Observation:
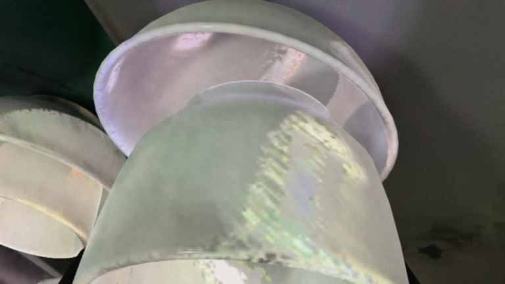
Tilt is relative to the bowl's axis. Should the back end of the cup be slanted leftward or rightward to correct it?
It should be slanted leftward.
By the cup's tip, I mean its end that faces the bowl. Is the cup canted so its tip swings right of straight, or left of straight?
Left
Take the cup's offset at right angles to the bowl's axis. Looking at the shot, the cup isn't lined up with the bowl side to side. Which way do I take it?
Left
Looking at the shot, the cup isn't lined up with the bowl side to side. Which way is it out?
Right
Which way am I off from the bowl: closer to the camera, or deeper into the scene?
Closer to the camera.
